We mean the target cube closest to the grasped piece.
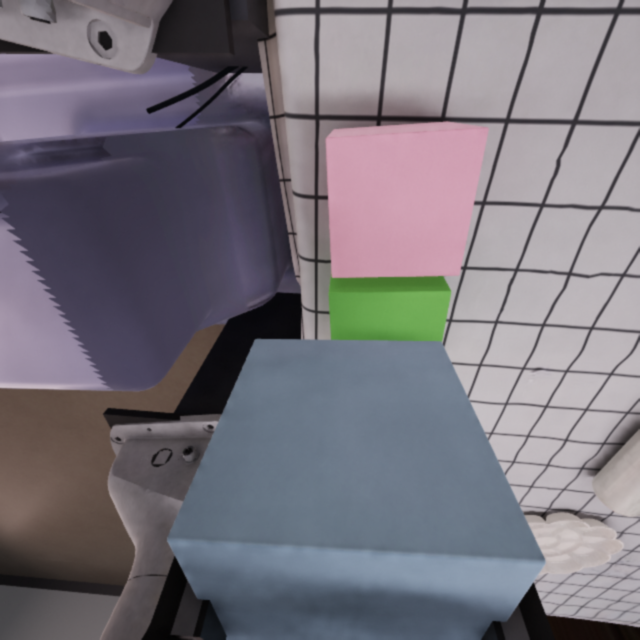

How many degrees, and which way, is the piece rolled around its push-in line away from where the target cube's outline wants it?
2° clockwise.
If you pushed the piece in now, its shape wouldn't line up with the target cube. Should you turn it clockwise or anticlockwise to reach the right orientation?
Turn it anticlockwise.
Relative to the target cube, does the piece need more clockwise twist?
No.
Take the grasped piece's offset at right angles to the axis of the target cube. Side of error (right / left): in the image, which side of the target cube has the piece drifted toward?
Left
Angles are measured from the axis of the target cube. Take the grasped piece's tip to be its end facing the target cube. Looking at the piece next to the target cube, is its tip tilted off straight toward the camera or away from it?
Its tip is tilted off away from the camera.
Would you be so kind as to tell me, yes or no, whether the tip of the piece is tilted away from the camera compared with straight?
Yes
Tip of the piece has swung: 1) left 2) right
1
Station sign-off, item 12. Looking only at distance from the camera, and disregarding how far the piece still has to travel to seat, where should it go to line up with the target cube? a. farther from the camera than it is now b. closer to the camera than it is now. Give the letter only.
a
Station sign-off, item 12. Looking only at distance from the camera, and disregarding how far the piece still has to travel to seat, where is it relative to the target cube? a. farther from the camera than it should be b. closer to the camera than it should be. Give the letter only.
b
